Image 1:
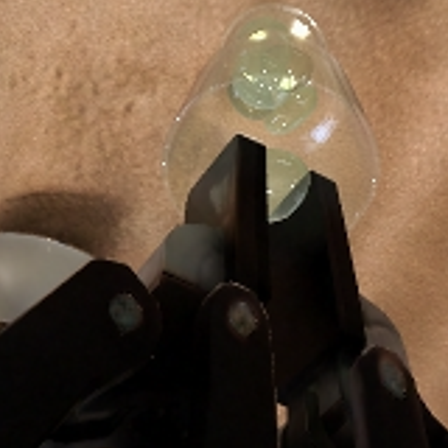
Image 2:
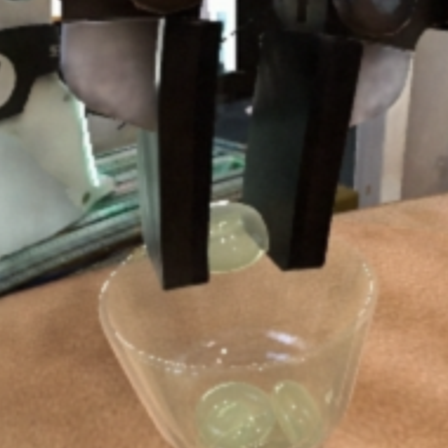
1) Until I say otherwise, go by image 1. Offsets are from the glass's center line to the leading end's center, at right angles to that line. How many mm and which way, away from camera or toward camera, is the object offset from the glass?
2 mm toward the camera.
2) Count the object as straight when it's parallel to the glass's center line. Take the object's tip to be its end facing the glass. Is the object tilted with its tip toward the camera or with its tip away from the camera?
It's tilted 2° with its tip toward the camera.
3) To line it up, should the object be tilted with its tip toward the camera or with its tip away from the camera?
Tilt it 2° with its tip away from the camera.
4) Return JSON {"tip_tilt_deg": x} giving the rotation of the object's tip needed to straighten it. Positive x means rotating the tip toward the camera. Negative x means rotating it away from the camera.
{"tip_tilt_deg": -2}
